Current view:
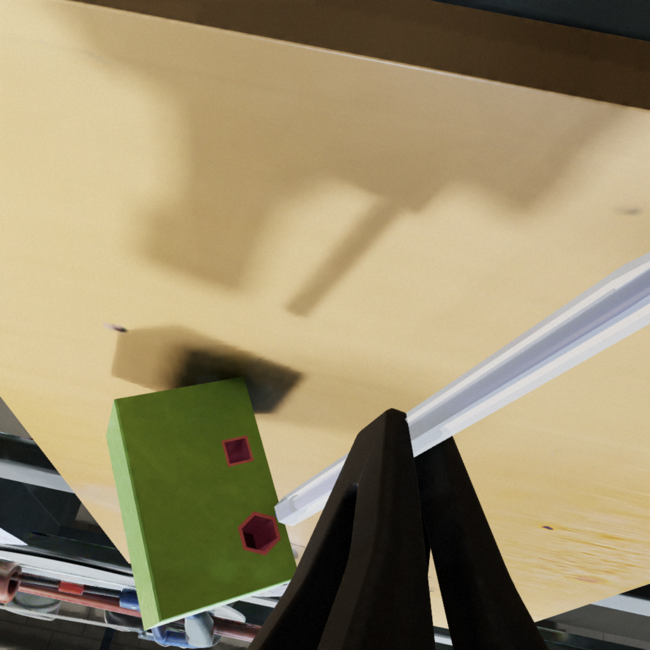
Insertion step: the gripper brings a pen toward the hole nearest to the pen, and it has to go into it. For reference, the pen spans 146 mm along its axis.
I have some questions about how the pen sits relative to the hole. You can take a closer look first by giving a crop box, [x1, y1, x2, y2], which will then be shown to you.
[190, 450, 320, 580]
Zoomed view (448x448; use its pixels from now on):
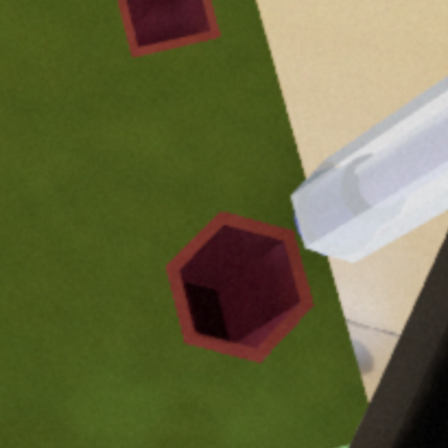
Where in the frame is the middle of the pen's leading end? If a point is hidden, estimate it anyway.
(333, 220)
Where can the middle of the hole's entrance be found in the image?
(240, 286)
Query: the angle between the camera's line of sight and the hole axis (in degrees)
18
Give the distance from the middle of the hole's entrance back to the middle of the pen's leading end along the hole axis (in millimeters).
36.1
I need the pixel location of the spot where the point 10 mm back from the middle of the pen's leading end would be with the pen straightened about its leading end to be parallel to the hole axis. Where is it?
(371, 193)
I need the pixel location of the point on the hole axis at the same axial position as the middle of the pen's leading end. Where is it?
(355, 203)
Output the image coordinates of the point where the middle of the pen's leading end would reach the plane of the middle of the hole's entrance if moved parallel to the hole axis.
(220, 300)
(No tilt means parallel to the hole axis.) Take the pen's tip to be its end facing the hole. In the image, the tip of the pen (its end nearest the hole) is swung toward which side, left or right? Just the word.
left
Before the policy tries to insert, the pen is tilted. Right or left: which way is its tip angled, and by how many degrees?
Left, 4 degrees
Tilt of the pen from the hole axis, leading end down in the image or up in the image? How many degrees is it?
1 deg down
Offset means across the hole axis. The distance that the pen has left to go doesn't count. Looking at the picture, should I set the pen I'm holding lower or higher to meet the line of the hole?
higher
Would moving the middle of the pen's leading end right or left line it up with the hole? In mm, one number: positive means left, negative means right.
-1.8
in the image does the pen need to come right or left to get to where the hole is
right
